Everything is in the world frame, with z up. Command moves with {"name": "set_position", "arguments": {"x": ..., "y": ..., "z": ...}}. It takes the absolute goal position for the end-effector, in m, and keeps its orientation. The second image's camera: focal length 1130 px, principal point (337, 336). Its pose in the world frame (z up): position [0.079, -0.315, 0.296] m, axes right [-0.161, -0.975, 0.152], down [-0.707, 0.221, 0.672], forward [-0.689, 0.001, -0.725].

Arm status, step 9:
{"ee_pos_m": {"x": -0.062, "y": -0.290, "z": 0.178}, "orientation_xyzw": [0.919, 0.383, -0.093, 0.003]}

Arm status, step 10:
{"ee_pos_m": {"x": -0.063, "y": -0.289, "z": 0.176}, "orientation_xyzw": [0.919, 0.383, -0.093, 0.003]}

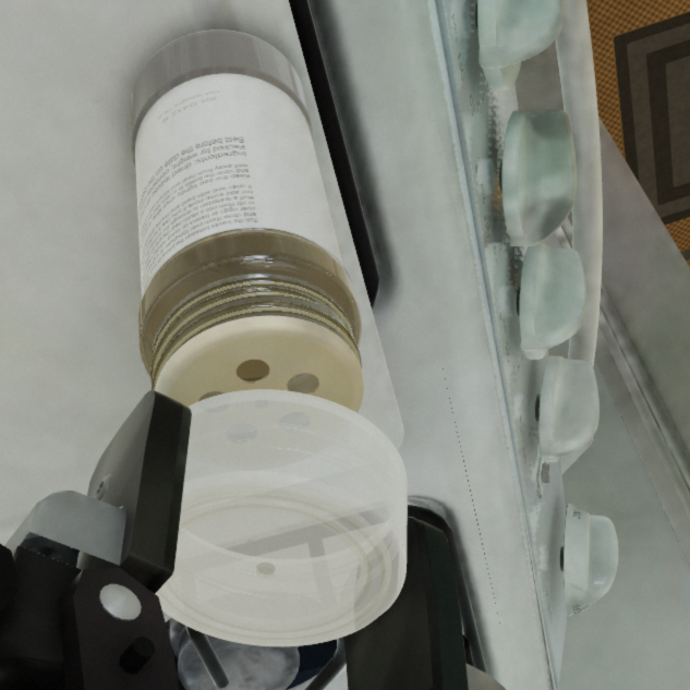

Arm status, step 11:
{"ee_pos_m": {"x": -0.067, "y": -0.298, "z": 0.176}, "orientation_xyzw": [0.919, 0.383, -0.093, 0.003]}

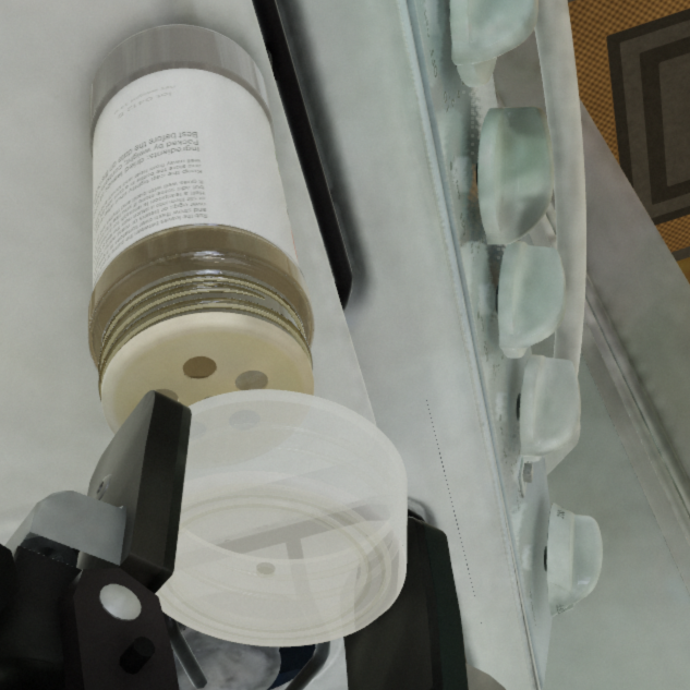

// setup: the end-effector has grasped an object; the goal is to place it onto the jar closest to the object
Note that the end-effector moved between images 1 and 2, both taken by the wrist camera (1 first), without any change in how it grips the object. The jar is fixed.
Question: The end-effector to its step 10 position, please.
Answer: {"name": "set_position", "arguments": {"x": -0.063, "y": -0.289, "z": 0.176}}
